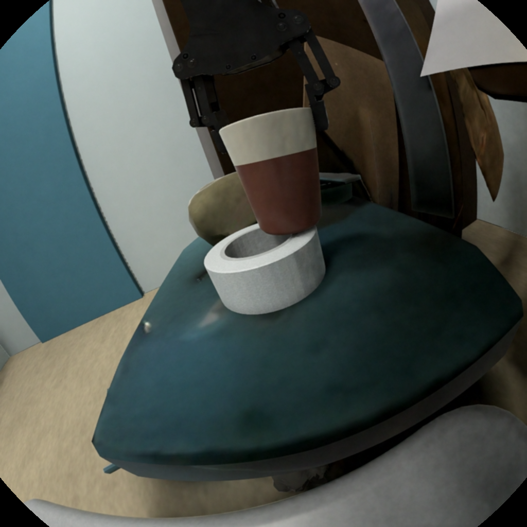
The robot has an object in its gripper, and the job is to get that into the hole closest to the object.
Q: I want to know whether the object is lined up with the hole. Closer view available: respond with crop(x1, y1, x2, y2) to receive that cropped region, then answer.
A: crop(160, 60, 420, 320)
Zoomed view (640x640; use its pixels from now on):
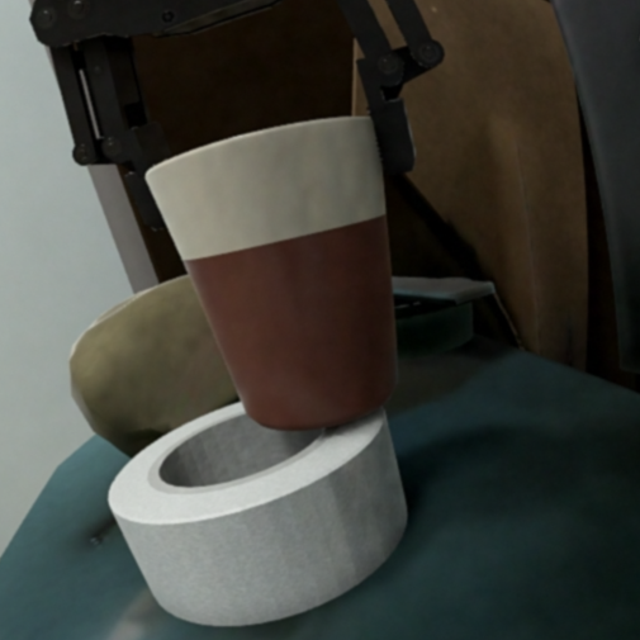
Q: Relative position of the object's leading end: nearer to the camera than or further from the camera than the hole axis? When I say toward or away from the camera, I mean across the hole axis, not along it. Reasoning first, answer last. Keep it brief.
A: Lower end at (322, 399), hole at (241, 442)
Gap along the axis ≈ 3.5 mm
Pushed straight in, it lands at (325, 410)
Its miss has a component of 4.8 px further from the camera
Scale that way ≈ 1.13 px/mm
Offset = 4.8 / 1.13 = 4.2 mm
Answer: Further
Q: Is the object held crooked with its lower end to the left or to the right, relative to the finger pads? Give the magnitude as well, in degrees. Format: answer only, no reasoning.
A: Left, 1 degree
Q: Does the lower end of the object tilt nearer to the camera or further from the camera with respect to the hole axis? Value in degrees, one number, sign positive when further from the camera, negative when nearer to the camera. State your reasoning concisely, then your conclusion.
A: If it were straight, the object would be seen about 72° from end-on
It's seen about 69° from end-on
Its top leans 72 - 69 = 3° nearer to the camera, so its lower end points further from the camera
Answer: +3
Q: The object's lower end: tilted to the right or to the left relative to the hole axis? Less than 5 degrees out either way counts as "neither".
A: neither
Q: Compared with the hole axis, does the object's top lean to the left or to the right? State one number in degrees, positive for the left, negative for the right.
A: -3
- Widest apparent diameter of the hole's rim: 178 px
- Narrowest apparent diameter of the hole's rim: 60 px
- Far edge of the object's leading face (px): (311, 378)
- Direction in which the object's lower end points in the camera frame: [0.25, 0.84, 0.48]
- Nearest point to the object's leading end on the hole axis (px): (237, 431)
